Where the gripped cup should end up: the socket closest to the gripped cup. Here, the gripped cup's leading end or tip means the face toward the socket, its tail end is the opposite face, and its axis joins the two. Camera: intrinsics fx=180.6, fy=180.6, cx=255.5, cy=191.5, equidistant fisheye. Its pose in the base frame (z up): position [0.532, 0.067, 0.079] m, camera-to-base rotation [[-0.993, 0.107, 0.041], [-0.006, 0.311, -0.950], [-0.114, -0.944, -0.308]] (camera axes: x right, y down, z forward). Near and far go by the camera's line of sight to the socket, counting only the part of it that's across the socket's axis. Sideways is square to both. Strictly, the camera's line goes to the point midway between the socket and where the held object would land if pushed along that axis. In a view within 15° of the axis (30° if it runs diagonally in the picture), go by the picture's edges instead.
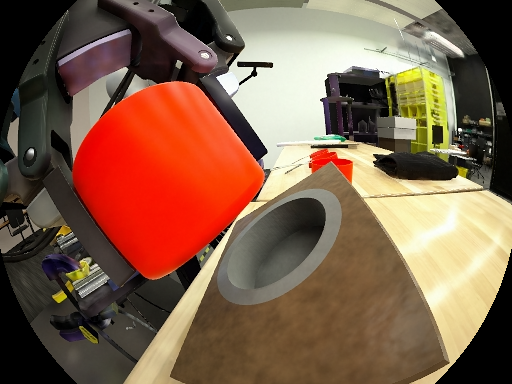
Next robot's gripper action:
Tilt the gripped cup's tail end 4.9 deg nearer to the camera, pivoting on its leading end. Move the gripped cup 15.0 mm to the right and 14.3 mm further from the camera. Then push it straight in.
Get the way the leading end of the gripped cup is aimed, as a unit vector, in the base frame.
[-0.53, 0.09, -0.84]
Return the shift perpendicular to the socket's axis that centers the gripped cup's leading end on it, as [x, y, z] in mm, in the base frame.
[-6.8, -19.1, 4.2]
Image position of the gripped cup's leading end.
x=207, y=226
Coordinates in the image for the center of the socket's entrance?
x=271, y=237
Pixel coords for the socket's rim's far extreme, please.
x=253, y=224
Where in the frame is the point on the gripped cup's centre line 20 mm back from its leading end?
x=167, y=179
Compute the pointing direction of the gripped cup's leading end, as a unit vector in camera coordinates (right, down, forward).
[0.62, 0.77, 0.15]
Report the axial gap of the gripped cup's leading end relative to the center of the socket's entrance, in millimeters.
26.6
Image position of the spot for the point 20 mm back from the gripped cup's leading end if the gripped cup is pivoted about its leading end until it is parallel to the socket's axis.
x=165, y=180
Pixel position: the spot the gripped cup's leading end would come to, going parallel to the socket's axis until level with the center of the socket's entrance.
x=257, y=275
